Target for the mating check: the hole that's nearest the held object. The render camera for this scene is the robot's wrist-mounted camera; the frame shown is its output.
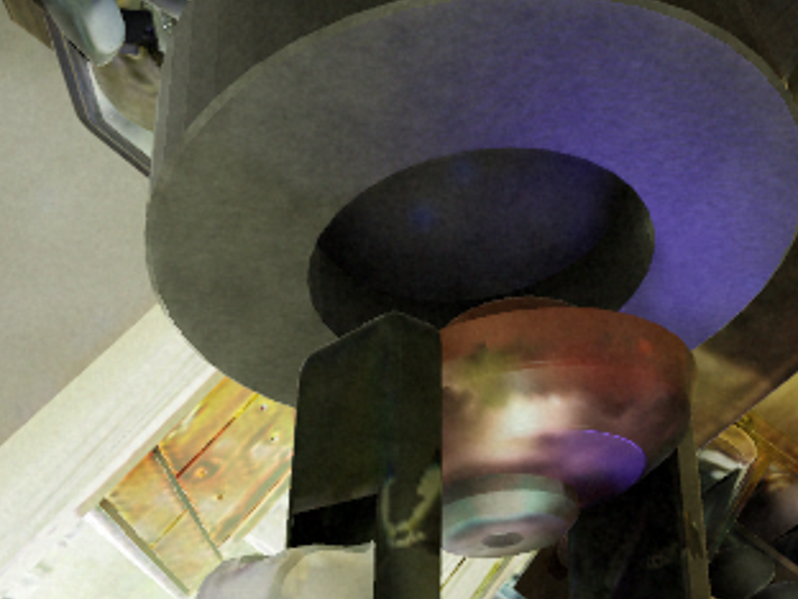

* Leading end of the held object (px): [513, 340]
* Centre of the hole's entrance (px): [482, 277]
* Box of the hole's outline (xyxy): [308, 148, 654, 369]
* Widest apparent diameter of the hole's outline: 351 px
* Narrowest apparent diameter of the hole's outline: 216 px
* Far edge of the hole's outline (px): [499, 366]
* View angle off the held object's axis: 58 degrees
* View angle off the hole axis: 53 degrees
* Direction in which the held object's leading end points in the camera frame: [-0.09, -0.85, 0.52]
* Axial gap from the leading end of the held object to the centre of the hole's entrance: 10.4 mm
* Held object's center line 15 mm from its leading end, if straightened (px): [529, 430]
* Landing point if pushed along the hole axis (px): [503, 284]
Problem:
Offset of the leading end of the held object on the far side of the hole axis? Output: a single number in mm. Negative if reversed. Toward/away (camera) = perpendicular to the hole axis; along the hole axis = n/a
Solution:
2.8
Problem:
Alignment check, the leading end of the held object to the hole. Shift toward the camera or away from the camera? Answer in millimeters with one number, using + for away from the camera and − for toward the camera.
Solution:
-2.8
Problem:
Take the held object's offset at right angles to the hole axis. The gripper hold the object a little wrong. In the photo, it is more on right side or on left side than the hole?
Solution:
Right side
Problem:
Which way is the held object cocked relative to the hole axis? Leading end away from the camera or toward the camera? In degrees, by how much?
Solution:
0 degrees
